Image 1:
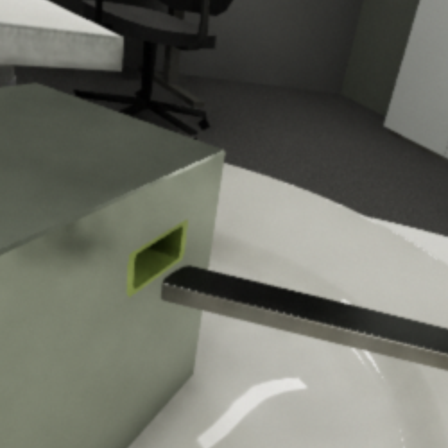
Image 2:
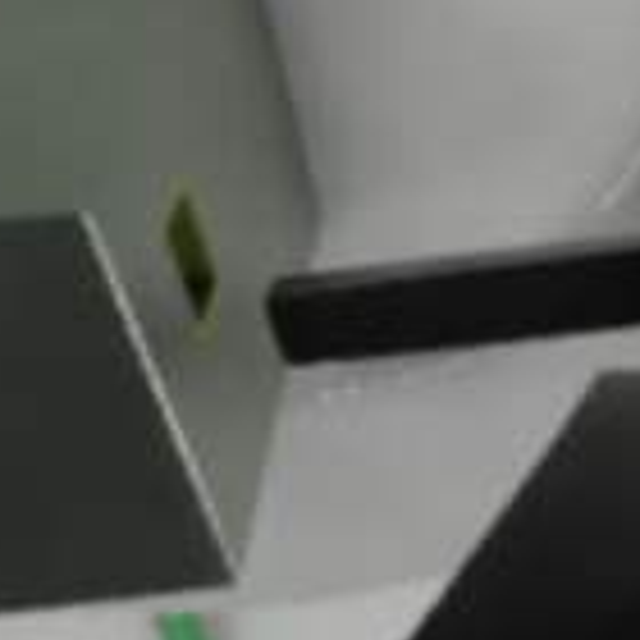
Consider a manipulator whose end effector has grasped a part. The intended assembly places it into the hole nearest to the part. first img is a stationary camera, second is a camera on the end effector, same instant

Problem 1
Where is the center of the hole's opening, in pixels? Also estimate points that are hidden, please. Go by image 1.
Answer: x=159, y=256
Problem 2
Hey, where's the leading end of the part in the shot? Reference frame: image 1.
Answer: x=171, y=280
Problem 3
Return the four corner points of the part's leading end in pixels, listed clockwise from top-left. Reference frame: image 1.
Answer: x=158, y=282, x=186, y=263, x=184, y=279, x=156, y=300
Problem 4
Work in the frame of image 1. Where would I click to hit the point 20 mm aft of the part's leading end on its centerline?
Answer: x=288, y=310
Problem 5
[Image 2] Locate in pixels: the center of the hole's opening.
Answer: x=192, y=257
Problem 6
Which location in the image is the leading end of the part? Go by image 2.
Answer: x=276, y=323
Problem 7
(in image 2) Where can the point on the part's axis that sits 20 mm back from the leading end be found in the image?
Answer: x=446, y=302
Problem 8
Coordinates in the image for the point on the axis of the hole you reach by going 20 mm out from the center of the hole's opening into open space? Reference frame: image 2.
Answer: x=372, y=241
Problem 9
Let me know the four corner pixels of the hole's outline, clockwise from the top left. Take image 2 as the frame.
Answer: x=183, y=184, x=216, y=279, x=200, y=329, x=165, y=233
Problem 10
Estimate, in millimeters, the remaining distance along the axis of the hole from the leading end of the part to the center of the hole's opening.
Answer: 8 mm
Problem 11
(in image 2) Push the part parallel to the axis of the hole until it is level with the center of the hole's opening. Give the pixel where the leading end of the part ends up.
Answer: x=206, y=330
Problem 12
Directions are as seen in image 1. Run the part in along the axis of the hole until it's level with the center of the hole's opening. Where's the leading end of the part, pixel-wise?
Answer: x=128, y=264
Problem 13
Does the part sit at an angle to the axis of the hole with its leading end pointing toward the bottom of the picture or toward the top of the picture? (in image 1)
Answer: Down
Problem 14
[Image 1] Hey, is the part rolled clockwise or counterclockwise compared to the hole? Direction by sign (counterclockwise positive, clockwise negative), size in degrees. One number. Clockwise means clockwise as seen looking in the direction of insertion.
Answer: -10
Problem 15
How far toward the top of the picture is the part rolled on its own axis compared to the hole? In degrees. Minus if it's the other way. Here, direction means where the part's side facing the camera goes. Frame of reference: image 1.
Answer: 10
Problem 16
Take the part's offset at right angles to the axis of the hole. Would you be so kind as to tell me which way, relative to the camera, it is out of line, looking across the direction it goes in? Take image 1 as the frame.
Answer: Toward the camera
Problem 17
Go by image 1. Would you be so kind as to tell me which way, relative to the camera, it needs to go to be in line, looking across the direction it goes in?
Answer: Away from the camera
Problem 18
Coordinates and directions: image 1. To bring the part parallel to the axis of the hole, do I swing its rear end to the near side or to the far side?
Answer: Near side
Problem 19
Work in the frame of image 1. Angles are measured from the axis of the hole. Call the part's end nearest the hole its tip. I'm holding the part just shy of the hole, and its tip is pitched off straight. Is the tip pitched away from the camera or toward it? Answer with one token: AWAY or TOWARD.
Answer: TOWARD
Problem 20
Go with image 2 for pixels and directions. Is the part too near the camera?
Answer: No
